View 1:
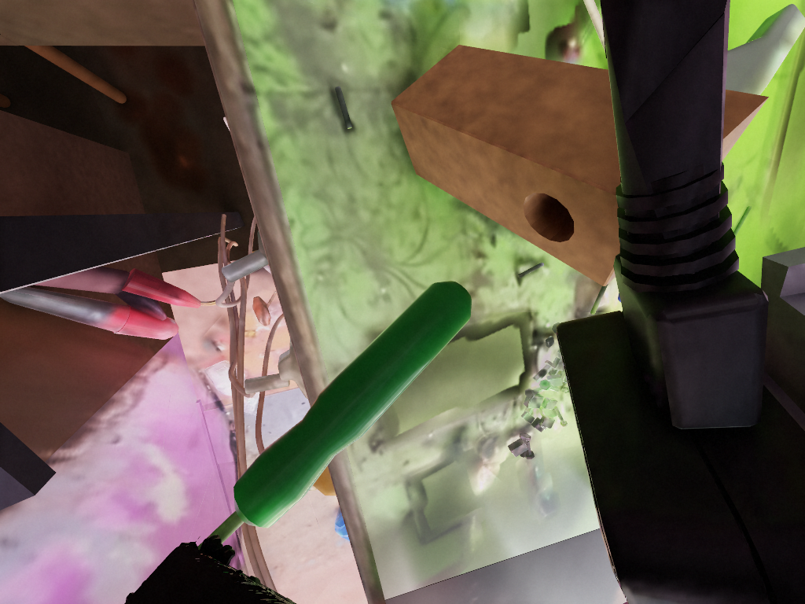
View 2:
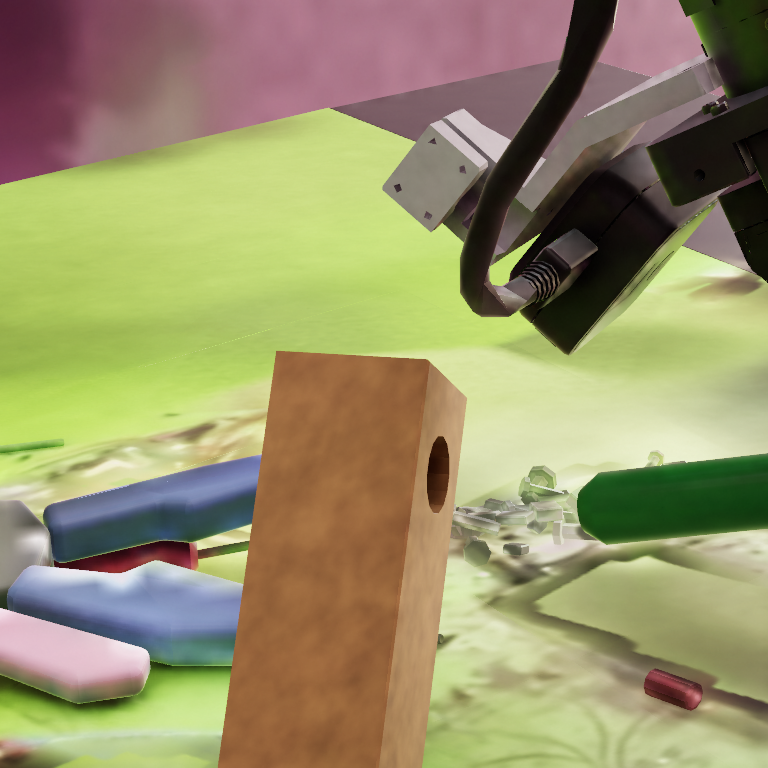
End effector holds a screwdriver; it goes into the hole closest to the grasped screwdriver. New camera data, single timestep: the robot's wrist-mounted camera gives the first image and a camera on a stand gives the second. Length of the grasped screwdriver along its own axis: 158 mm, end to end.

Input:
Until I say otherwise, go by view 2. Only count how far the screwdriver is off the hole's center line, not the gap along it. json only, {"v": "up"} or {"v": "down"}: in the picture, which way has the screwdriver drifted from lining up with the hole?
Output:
{"v": "down"}

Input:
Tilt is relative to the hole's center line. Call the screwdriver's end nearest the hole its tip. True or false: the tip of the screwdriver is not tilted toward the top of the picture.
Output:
True

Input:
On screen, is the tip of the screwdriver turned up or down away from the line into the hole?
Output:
down

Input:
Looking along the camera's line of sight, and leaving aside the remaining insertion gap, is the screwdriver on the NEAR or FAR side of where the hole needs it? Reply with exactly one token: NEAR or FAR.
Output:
FAR

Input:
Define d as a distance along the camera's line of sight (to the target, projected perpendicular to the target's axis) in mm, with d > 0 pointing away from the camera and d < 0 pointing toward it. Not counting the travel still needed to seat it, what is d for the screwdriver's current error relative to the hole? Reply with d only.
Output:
5.8

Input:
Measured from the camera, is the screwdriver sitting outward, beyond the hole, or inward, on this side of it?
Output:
Outward

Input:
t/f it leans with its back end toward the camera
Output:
true

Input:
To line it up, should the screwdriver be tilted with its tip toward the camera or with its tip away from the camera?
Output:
Tilt it 9° with its tip toward the camera.
